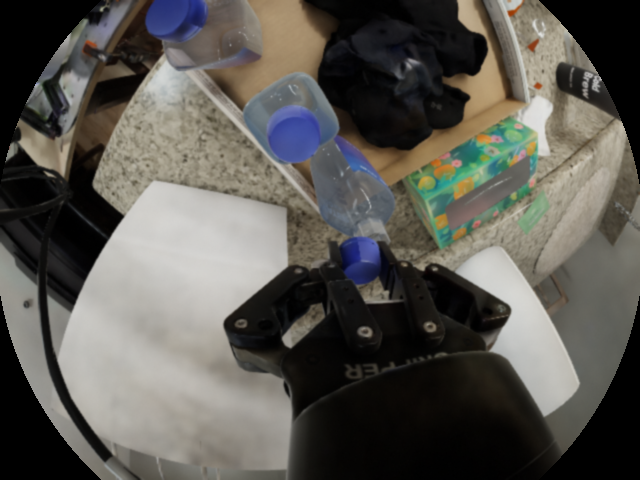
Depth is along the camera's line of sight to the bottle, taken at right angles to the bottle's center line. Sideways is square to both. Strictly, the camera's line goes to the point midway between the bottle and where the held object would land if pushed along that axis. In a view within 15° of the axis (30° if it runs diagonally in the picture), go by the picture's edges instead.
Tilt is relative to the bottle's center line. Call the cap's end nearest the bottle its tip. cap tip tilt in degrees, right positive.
5

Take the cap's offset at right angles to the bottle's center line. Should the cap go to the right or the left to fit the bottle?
It should go to the right.

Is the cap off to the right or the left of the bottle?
It's off to the left.
